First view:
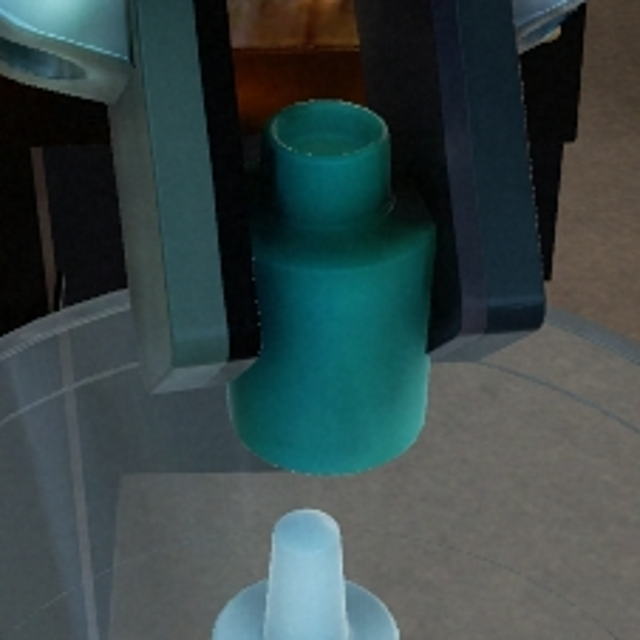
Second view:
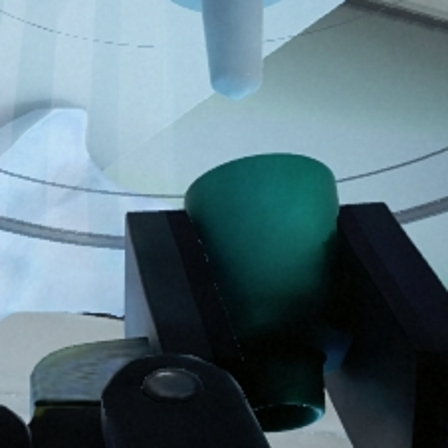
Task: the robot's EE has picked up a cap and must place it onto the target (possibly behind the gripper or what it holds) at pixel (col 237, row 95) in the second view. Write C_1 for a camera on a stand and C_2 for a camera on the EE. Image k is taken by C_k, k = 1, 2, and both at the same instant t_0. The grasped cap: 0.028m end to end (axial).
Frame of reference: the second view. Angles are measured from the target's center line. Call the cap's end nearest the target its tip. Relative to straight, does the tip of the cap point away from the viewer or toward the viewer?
away

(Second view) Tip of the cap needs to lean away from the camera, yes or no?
No

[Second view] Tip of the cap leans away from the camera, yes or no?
Yes

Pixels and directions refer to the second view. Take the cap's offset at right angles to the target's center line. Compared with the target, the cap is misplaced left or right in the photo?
Right
